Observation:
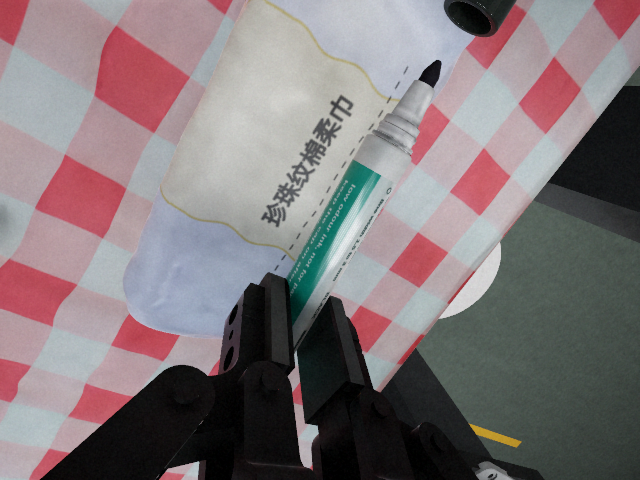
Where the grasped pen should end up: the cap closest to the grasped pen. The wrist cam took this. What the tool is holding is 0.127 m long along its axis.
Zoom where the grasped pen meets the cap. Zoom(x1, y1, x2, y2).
zoom(310, 0, 540, 230)
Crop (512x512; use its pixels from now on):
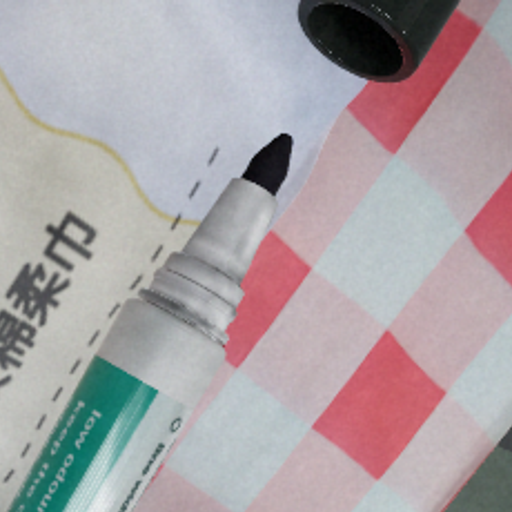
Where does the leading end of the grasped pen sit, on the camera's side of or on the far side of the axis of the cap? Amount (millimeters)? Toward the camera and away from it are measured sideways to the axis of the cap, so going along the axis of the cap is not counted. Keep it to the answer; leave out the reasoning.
3.2 mm to the far side
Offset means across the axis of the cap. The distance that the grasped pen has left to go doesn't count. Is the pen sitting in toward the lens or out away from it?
out
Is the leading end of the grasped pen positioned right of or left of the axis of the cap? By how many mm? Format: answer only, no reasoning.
0.5 mm left
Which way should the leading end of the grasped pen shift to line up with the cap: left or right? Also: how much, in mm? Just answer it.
0.5 mm right
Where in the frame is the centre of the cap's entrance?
[354, 41]
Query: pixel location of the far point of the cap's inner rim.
[340, 61]
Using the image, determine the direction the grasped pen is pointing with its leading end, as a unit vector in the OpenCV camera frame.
[0.48, -0.84, -0.24]
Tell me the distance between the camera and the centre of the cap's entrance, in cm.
11.9 cm
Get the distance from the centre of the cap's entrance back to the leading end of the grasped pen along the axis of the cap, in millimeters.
11.5
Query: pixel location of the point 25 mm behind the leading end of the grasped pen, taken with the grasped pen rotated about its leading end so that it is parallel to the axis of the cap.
[175, 308]
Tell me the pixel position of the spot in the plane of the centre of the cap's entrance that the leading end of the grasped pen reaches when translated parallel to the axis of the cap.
[343, 49]
